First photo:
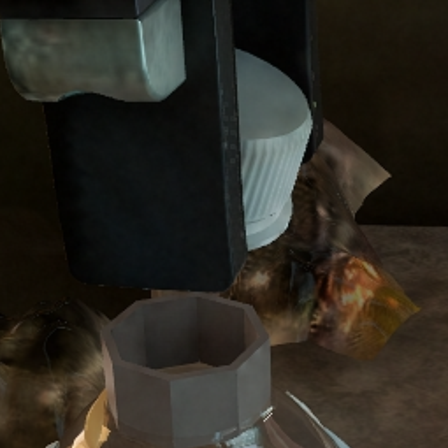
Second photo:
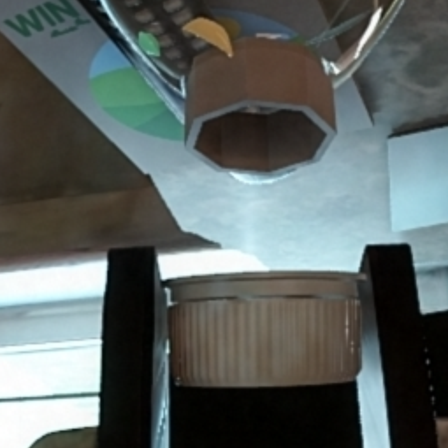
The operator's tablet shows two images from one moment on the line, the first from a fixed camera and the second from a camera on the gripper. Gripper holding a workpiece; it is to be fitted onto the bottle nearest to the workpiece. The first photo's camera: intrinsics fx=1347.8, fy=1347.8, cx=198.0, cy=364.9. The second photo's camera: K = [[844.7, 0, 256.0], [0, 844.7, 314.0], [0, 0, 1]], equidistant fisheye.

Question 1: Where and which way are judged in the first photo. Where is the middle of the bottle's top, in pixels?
[184, 333]
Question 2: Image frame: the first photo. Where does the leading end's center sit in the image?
[179, 188]
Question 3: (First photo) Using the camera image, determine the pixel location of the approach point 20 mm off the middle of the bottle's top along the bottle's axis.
[176, 207]
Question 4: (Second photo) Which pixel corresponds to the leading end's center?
[263, 276]
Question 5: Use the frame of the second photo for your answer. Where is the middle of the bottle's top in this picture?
[259, 141]
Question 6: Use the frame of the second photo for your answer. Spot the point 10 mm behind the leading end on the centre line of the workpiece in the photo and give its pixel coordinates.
[265, 343]
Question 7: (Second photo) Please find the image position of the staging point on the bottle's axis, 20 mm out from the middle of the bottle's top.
[263, 256]
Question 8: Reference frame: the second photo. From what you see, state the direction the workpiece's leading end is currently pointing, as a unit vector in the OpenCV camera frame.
[-0.03, -1.00, 0.03]
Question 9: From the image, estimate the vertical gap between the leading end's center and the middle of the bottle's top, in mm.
23
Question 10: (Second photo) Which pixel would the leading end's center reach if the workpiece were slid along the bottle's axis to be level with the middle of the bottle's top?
[258, 143]
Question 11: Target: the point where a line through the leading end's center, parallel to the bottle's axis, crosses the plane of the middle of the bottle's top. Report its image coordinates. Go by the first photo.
[188, 334]
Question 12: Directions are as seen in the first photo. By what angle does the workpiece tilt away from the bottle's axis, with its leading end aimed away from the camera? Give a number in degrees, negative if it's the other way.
6
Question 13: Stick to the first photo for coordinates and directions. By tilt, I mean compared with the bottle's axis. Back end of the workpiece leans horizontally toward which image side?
Right
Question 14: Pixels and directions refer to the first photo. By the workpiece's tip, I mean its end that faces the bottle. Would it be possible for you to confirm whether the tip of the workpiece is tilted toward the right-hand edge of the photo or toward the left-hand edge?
It is tilted toward the left-hand edge.
